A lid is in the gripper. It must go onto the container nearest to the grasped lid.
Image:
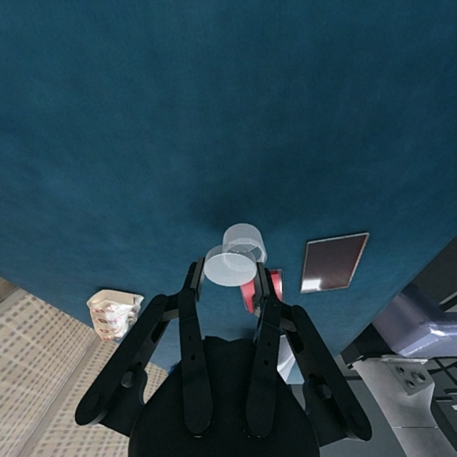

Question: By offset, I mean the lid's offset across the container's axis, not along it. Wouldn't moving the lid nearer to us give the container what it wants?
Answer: No
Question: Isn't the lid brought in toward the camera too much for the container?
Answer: Yes
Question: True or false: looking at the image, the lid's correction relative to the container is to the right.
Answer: True
